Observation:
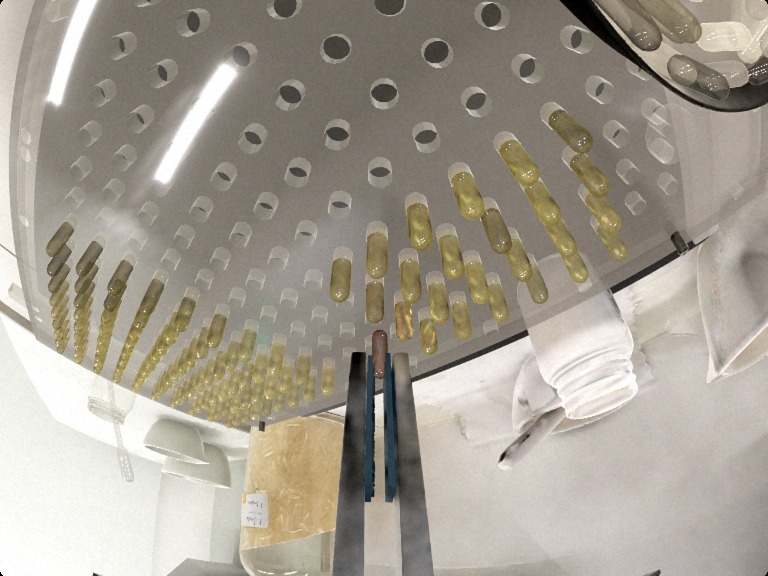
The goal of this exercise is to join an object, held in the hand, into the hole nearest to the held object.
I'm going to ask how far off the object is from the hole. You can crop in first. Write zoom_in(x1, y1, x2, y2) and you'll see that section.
zoom_in(320, 270, 420, 370)
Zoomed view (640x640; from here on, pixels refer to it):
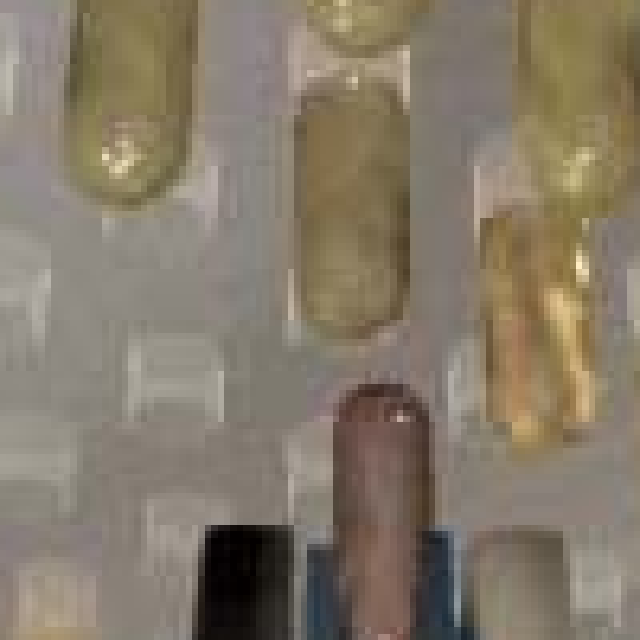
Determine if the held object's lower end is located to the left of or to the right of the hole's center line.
right
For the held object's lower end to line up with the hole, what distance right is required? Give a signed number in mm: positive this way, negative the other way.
-2.6
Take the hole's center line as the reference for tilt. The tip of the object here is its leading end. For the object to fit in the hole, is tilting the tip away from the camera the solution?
Yes
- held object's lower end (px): (382, 381)
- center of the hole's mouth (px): (340, 335)
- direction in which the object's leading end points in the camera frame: [-0.01, -0.95, 0.32]
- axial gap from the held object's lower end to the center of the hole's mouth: 3.5 mm
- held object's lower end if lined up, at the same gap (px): (340, 382)
